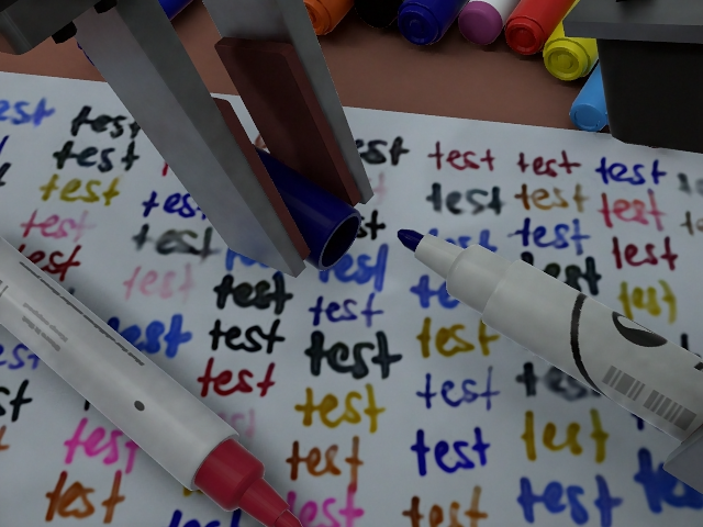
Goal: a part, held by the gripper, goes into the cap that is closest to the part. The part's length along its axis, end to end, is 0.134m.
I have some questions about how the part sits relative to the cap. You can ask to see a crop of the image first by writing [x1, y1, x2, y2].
[290, 80, 540, 330]
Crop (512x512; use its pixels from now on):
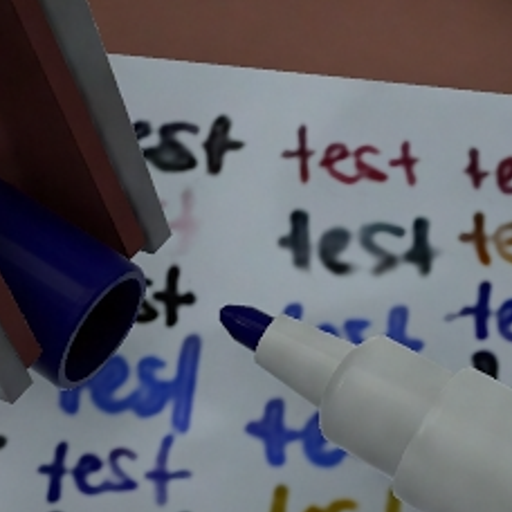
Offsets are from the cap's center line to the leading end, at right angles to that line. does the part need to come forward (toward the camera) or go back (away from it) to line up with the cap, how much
forward, 2.1 mm
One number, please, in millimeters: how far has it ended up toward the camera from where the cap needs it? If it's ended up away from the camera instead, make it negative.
-2.1 mm
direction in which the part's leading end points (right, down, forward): [-0.80, -0.49, 0.35]
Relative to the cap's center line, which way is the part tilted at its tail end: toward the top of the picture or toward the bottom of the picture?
up
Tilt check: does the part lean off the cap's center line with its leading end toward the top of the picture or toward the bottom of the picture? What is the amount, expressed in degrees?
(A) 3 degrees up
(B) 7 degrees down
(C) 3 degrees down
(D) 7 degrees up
C
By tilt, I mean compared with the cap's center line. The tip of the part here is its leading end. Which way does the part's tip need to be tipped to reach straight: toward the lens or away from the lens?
Toward the lens, by 2°.
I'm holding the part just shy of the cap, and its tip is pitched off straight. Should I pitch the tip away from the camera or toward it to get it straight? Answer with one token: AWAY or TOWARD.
TOWARD
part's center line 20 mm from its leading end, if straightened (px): (369, 407)
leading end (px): (218, 309)
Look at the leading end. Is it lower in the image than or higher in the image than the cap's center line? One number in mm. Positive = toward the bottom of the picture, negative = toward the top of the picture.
-9.1
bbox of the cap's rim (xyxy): [64, 278, 140, 381]
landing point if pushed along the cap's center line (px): (153, 266)
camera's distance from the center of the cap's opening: 16.6 cm
